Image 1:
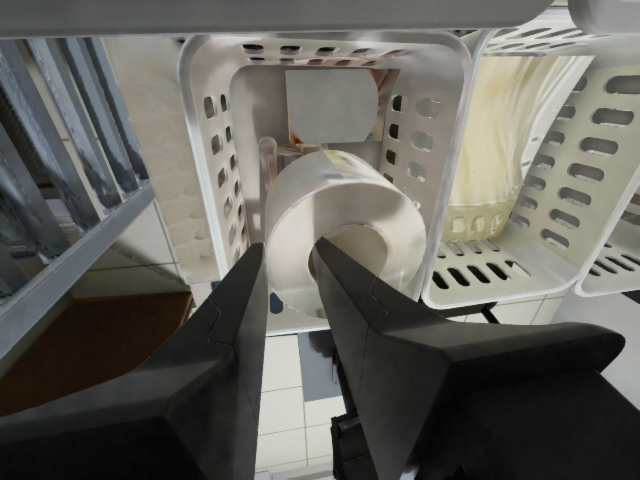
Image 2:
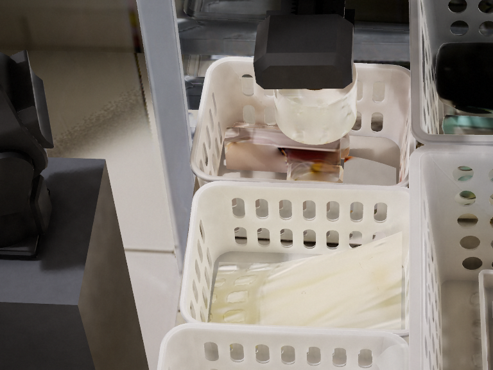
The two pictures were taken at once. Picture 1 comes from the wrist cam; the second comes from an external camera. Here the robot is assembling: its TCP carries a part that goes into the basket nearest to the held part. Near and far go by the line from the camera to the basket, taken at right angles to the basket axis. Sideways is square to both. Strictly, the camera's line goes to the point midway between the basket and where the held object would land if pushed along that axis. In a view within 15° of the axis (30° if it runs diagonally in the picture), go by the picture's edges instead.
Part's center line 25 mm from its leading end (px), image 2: (315, 90)
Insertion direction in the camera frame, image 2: [0.04, 0.62, 0.78]
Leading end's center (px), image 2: (315, 113)
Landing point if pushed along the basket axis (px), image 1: (325, 209)
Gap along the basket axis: 4 mm
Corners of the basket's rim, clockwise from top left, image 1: (178, 32), (476, 44), (410, 316), (238, 336)
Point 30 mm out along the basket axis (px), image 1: (346, 251)
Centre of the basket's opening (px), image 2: (306, 120)
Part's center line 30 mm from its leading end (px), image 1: (341, 244)

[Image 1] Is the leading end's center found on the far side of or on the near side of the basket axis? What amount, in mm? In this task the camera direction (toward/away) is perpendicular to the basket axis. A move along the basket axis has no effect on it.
Near side, 8 mm
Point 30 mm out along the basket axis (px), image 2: (305, 92)
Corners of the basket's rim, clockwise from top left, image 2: (213, 58), (413, 68), (408, 188), (191, 174)
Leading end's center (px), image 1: (326, 212)
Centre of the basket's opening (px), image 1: (332, 221)
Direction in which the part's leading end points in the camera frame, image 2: [0.06, 0.61, 0.79]
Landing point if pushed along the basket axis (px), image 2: (315, 116)

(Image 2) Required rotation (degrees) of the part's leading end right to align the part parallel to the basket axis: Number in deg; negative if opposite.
-1
